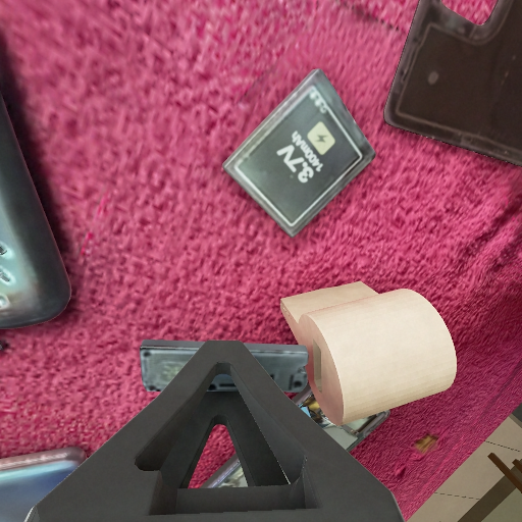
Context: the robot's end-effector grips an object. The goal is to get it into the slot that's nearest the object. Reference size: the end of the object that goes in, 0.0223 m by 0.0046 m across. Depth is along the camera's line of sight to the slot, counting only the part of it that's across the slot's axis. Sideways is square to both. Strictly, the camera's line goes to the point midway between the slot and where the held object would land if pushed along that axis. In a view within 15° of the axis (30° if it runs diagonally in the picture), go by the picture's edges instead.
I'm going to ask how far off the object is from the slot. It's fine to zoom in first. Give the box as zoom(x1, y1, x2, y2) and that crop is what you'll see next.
zoom(80, 210, 360, 490)
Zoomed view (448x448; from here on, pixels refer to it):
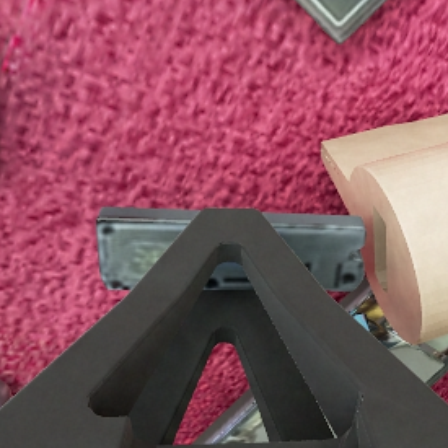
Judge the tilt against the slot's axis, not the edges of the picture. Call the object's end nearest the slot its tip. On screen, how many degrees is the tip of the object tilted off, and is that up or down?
16°, down
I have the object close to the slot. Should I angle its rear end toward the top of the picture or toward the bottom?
Bottom
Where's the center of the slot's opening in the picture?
(380, 251)
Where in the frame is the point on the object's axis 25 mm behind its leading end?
(268, 253)
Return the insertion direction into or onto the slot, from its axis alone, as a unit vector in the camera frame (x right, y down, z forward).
[0.96, -0.21, 0.20]
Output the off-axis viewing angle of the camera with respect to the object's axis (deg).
76
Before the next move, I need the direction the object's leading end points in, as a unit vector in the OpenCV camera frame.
[0.99, 0.05, 0.10]
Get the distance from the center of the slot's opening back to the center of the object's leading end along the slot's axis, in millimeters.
4
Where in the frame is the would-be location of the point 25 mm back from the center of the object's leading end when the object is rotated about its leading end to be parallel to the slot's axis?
(271, 282)
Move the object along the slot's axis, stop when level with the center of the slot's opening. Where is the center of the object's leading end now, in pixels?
(380, 250)
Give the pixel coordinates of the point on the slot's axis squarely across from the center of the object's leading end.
(365, 255)
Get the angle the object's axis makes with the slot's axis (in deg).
16
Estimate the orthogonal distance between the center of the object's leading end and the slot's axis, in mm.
0
